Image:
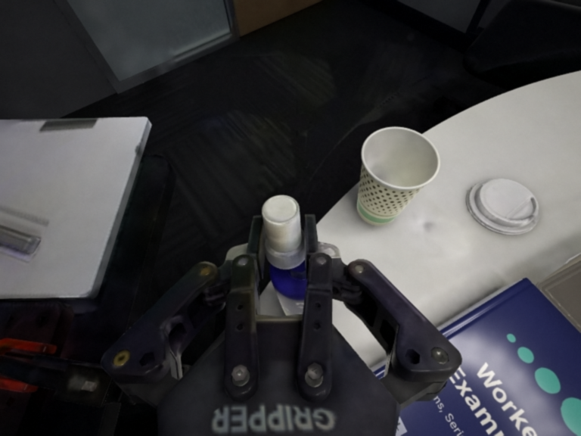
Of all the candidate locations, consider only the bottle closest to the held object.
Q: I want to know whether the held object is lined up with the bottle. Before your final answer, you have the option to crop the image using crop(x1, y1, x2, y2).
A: crop(230, 160, 360, 290)
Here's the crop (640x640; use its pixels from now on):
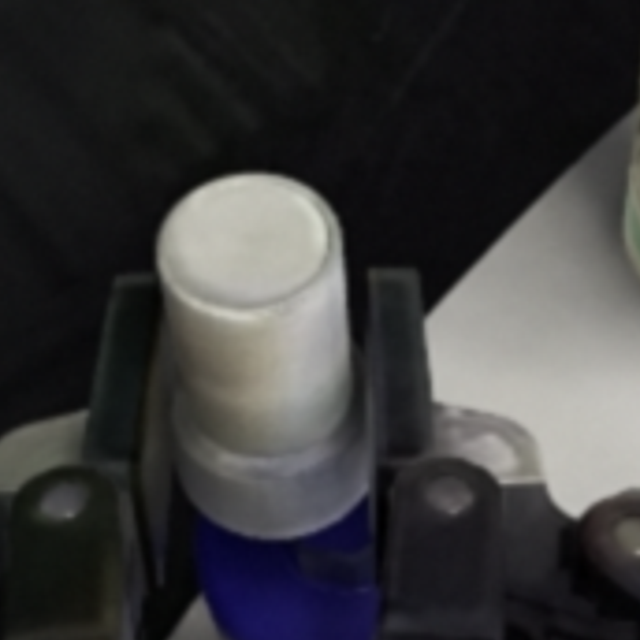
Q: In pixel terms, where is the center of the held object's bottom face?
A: (277, 448)
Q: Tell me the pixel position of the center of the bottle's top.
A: (340, 492)
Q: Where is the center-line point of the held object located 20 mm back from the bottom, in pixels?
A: (266, 370)
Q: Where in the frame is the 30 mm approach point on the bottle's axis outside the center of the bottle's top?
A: (334, 415)
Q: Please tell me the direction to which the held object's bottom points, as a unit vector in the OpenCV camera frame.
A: [0.06, 0.60, 0.80]
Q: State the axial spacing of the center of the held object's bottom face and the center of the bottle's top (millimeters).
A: 22
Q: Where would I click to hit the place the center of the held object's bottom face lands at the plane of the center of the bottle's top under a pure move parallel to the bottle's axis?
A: (286, 500)
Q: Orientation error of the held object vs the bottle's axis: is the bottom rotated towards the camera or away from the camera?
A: towards
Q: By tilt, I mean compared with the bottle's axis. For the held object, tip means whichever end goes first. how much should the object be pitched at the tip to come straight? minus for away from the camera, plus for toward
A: -8.1°
